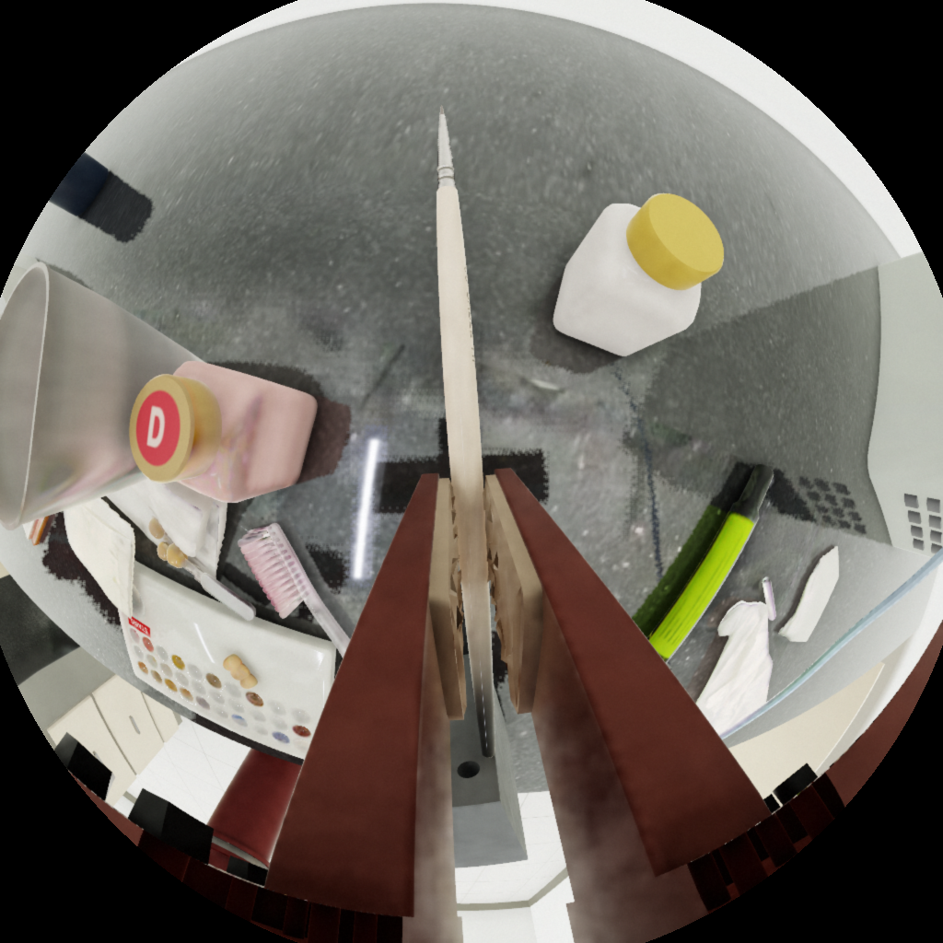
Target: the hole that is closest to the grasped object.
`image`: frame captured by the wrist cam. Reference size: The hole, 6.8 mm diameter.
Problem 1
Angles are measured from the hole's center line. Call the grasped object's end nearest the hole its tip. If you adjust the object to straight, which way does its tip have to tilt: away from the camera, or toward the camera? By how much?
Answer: Toward the camera, 2.7 degrees

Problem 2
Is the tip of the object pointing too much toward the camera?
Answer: No

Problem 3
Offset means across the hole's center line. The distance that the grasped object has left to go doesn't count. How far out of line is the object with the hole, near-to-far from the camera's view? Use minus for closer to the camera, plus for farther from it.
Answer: +1.1 mm

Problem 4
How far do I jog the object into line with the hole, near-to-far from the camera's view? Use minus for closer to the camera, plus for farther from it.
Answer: -1.1 mm

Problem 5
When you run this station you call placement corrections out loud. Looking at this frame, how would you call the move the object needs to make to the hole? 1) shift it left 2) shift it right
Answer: 1

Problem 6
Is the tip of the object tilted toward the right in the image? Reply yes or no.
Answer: no
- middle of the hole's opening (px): x=468, y=769
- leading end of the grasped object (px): x=488, y=755
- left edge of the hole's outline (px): x=457, y=773
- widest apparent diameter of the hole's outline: 23 px
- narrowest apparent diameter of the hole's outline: 17 px
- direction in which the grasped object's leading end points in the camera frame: [0.07, 0.99, 0.10]
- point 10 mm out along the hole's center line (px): x=459, y=751
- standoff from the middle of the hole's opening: 2.3 mm
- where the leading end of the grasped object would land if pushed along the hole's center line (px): x=490, y=759
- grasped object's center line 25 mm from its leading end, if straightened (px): x=468, y=701
